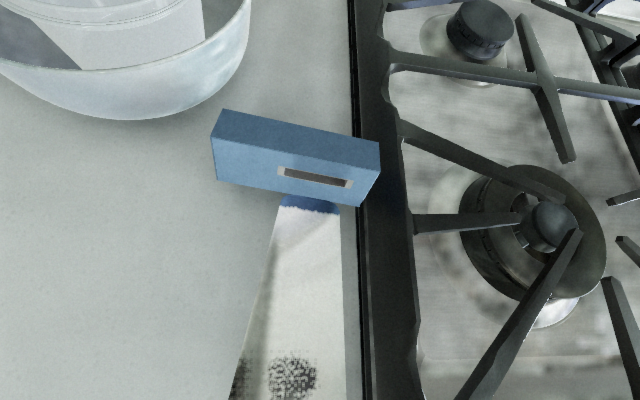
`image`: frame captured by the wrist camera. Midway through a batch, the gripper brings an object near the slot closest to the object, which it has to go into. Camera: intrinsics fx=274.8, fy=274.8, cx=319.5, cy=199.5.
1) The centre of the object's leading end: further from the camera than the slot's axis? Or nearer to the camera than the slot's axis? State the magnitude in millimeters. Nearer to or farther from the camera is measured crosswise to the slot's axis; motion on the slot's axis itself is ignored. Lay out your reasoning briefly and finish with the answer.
Leading end at (311, 198), slot at (315, 177)
Gap along the axis ≈ 14.5 mm
Pushed straight in, it lands at (313, 177)
Its miss has a component of 0.3 px nearer to the camera
Scale that way ≈ 1.15 px/mm
Offset = 0.3 / 1.15 = 0.3 mm
Final answer: nearer, 0.3 mm
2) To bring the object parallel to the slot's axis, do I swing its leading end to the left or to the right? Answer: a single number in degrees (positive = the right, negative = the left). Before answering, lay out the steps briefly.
Leading end at (311, 198)
50 mm back along its center line: (302, 278)
If it were straight, that would be at (299, 294)
The difference has a component of 1.0 px to the right
At about 2.48 px/mm, that's 1.0 / 2.48 = 0.4 mm
Its tail end leans asin(0.4 / 50) = 0° that way
Final answer: 0
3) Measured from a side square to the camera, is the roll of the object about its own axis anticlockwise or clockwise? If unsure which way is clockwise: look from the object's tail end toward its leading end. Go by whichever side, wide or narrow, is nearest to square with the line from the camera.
clockwise
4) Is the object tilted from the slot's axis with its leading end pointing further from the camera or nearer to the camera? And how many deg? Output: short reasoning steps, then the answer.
If it were straight, the object would be seen about 55° from end-on
It's seen about 38° from end-on
Its tail end leans 55 - 38 = 17° nearer to the camera, so its leading end points further from the camera
Final answer: further, 17°
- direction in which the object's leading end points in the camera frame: [0.04, -0.62, 0.78]
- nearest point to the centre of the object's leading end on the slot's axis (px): (312, 198)
